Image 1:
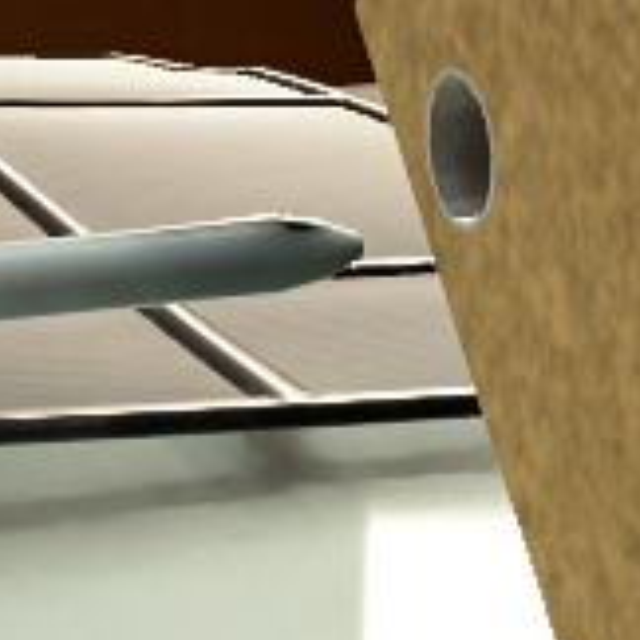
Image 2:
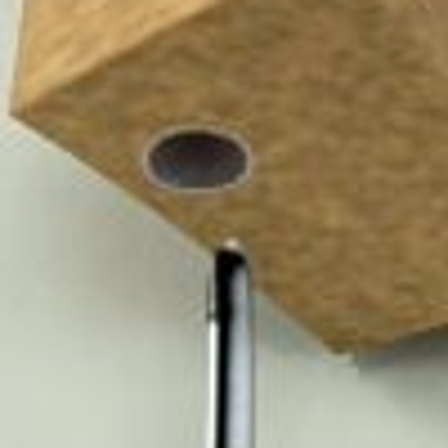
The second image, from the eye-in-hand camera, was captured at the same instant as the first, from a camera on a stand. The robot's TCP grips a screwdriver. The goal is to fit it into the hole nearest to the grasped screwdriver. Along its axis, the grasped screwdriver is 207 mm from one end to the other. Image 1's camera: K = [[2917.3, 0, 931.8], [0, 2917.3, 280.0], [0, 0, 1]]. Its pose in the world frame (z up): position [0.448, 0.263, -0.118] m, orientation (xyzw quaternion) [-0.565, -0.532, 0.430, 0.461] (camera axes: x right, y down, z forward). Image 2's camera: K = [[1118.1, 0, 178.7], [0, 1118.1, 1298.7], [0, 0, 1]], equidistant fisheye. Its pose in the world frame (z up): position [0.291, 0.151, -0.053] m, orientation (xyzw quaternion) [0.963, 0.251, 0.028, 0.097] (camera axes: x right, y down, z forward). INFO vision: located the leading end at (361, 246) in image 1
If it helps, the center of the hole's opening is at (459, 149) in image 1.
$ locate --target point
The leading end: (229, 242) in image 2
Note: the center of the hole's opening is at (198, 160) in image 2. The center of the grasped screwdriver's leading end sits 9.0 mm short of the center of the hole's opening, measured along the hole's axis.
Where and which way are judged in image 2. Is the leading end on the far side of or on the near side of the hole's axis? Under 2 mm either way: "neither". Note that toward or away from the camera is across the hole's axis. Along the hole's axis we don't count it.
Far side

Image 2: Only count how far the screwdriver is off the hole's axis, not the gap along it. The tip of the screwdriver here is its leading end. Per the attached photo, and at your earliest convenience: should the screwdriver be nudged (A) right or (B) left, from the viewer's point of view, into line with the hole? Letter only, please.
B

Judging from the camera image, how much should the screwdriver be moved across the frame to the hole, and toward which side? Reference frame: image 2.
3 mm toward the left

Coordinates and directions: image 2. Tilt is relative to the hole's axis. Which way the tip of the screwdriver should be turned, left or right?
It should be turned to the left.

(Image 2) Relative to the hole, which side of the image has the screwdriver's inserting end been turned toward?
Right
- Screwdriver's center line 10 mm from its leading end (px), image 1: (218, 259)
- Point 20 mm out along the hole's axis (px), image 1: (183, 174)
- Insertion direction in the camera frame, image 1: [0.84, -0.11, 0.53]
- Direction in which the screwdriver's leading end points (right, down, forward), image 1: [0.86, -0.10, 0.51]
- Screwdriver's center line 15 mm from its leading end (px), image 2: (227, 335)
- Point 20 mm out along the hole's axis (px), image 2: (198, 279)
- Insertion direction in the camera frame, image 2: [0.00, -0.98, -0.20]
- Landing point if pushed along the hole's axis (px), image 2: (228, 191)
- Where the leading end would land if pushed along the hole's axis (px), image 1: (482, 233)
